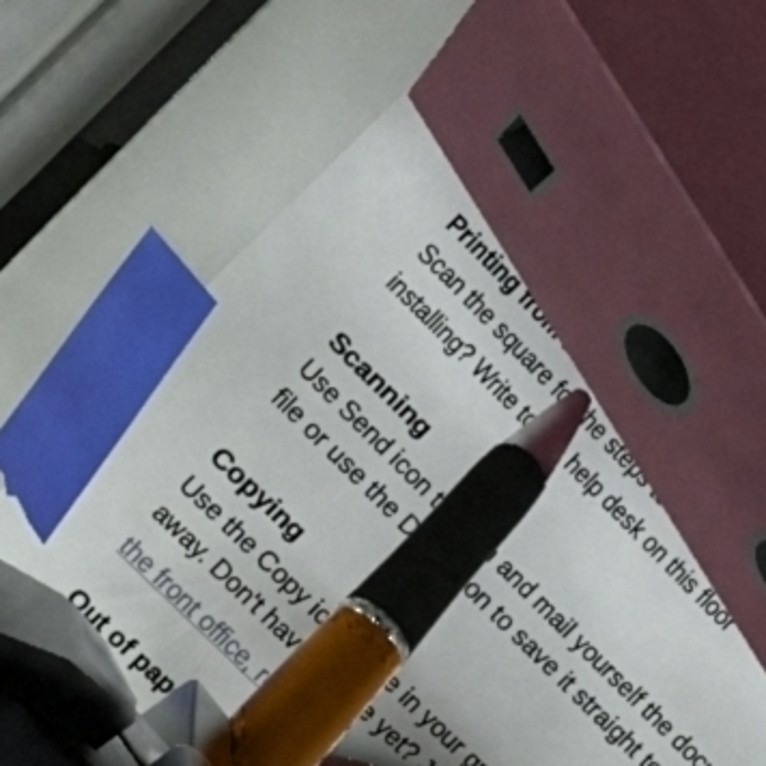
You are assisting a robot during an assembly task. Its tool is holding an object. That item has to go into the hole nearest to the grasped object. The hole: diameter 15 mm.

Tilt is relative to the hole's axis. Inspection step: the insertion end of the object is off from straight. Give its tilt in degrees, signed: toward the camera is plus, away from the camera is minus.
-13°
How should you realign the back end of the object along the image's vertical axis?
Tilt it up
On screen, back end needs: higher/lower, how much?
Higher, 12°
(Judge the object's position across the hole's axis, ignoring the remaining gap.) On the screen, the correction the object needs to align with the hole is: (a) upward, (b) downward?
(b) downward
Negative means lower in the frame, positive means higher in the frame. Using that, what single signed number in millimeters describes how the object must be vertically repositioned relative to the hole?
-2.0 mm
